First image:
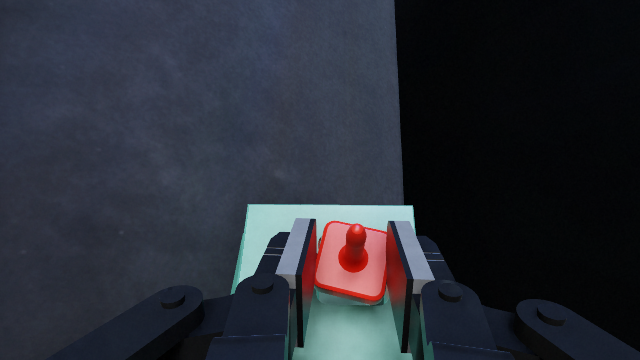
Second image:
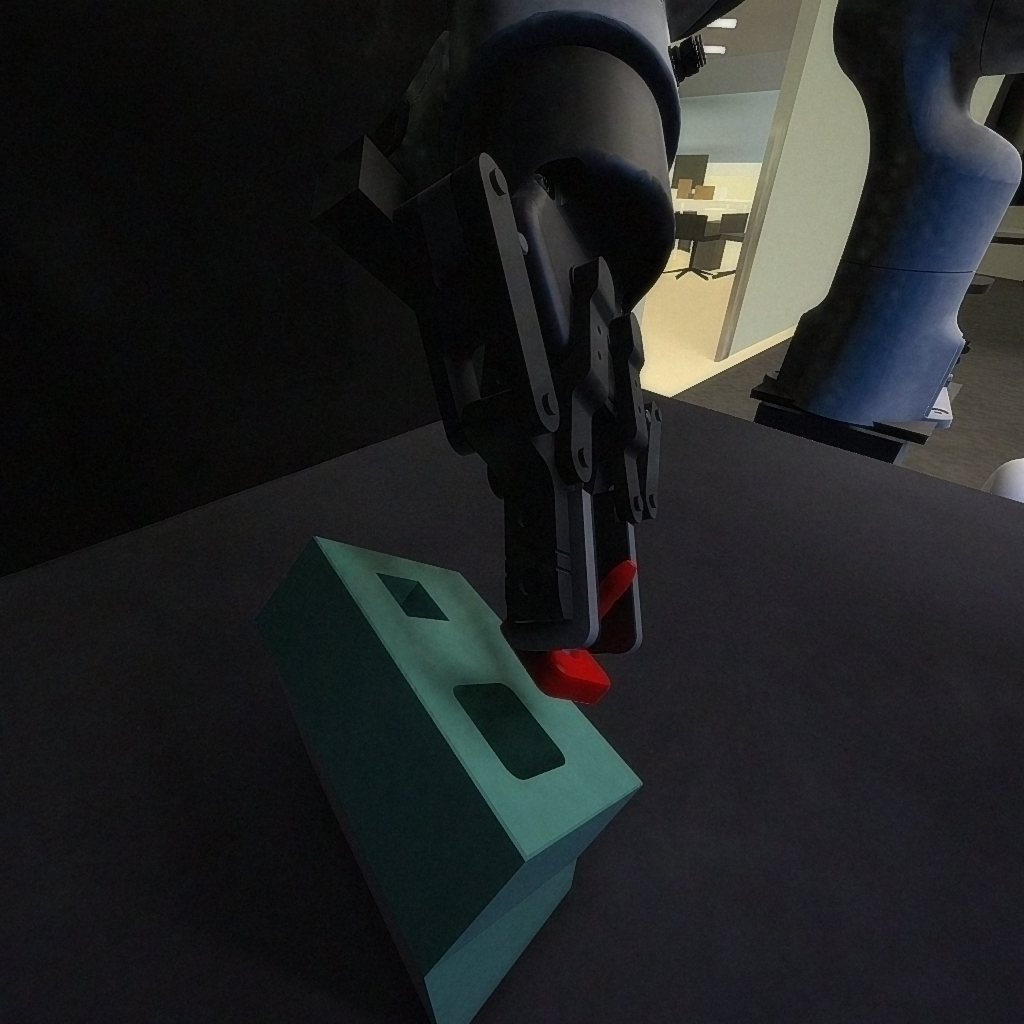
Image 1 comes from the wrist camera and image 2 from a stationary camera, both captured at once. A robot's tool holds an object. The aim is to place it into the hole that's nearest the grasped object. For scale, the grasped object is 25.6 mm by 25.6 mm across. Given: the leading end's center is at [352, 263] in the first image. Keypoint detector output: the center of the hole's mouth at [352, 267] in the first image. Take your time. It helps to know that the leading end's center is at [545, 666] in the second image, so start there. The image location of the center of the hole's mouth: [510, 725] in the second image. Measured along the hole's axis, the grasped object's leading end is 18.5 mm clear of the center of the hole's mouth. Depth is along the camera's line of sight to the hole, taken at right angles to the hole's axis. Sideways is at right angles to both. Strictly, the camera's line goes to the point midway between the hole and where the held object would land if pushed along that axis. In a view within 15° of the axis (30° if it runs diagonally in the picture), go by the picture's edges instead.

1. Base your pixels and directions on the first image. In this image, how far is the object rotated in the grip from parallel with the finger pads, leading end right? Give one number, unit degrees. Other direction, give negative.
-1
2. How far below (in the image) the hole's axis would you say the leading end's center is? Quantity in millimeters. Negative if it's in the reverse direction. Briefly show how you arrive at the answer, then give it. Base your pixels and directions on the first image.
Leading end at [352, 263], hole at [352, 267]
Gap along the axis ≈ 18.5 mm
Pushed straight in, it lands at [351, 275]
Its miss has a component of 7.4 px down in the image
Scale that way ≈ 2.42 px/mm
Offset = 7.4 / 2.42 = 3.1 mm
Answer: 3.1
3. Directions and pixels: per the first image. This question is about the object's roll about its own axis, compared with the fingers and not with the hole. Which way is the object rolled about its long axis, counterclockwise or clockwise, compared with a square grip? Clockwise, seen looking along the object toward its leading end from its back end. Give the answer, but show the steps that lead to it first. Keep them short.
Across its leading end, its midline runs from [318, 256] to [387, 272]
Square in the fingers, that would run from [317, 262] to [387, 265]
So it's rolled about 11° clockwise
Answer: clockwise
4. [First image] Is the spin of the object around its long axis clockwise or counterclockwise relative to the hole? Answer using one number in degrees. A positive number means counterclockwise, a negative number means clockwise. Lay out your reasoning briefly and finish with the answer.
Across its leading end, its midline runs from [318, 256] to [387, 272]
Matched to the hole, that would run from [317, 263] to [387, 264]
So it's rolled about 12° clockwise
Answer: -12
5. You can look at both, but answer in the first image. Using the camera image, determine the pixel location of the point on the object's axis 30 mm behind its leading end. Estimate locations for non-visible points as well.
[356, 236]
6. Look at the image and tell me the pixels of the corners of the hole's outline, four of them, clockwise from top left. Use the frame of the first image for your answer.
[318, 233], [386, 234], [390, 305], [315, 303]
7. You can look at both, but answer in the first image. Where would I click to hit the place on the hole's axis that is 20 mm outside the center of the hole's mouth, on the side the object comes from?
[353, 254]
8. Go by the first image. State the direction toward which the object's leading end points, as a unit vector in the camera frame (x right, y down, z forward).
[0.04, 0.48, 0.88]
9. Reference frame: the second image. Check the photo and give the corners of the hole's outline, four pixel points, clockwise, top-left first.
[447, 685], [506, 682], [570, 762], [516, 783]
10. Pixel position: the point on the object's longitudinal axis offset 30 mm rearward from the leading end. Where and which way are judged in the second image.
[617, 581]
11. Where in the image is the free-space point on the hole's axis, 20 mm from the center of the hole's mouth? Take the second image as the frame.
[555, 670]
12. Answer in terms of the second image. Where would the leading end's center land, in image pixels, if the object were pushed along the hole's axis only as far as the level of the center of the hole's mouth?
[504, 716]
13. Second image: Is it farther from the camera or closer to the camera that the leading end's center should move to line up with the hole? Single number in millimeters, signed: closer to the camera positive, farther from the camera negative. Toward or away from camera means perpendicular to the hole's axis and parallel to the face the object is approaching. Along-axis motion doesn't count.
1.5
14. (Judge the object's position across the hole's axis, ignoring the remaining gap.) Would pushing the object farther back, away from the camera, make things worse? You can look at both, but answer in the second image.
Yes
